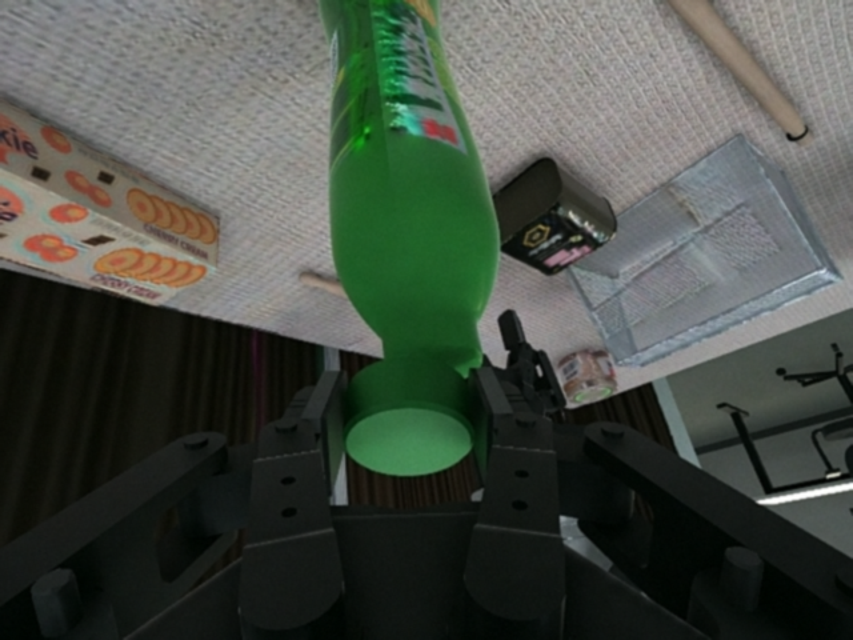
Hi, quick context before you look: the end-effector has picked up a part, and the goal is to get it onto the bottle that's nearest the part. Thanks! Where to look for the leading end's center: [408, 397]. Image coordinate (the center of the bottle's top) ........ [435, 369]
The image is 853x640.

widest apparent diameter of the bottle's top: 97 px
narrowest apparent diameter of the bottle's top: 37 px
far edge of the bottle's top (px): [436, 386]
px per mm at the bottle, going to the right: 2.9
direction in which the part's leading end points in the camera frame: [-0.03, -0.70, 0.72]
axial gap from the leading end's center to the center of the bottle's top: 10.0 mm
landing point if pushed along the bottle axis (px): [404, 369]
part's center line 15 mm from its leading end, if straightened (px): [413, 443]

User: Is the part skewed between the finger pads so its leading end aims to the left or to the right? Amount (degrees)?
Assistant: 0 degrees

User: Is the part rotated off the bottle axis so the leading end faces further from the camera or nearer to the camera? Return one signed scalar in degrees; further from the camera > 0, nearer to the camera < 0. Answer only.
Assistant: 17

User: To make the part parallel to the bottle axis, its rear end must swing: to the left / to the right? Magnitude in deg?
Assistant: right, 5 degrees

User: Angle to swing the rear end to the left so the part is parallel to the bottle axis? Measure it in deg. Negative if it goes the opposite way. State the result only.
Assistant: -5

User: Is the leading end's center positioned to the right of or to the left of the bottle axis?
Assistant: left

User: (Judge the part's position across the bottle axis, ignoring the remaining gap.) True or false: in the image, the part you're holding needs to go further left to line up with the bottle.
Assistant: False

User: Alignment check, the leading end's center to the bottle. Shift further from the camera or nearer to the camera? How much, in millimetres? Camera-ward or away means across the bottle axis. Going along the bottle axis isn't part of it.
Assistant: further, 3.9 mm

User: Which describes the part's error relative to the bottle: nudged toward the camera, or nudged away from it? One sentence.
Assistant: It's nudged toward the camera.
